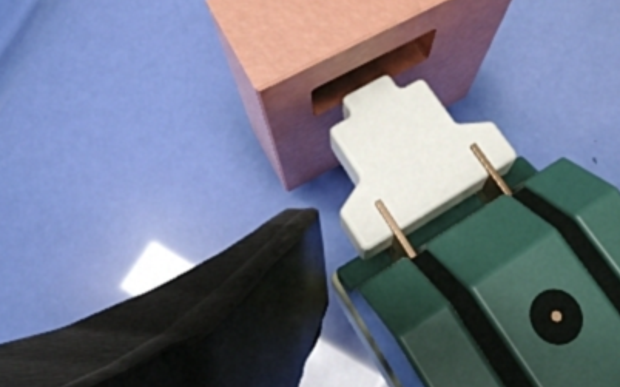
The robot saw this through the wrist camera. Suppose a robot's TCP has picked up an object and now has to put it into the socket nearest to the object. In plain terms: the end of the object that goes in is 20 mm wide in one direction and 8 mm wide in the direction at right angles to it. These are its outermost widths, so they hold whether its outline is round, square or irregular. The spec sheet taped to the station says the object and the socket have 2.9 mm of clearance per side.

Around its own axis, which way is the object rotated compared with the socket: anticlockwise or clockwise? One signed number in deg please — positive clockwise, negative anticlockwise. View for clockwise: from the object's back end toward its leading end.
2.0

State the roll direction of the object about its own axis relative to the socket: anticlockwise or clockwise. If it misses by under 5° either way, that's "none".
none

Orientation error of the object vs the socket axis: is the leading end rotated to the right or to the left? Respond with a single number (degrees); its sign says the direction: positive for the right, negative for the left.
-3.1

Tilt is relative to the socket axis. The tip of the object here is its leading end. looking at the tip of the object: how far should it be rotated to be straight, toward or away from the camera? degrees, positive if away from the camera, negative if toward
-4.6°

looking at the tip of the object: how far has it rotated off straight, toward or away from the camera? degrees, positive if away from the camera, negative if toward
+4.6°

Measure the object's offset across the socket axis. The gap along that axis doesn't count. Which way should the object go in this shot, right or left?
It should go right.

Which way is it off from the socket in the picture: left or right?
Left

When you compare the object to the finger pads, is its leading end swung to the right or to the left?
Left

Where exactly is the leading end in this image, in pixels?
[364, 94]

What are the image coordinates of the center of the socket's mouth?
[374, 73]

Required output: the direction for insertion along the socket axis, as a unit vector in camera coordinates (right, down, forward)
[-0.51, -0.82, 0.25]

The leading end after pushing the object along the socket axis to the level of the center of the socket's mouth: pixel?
[357, 83]
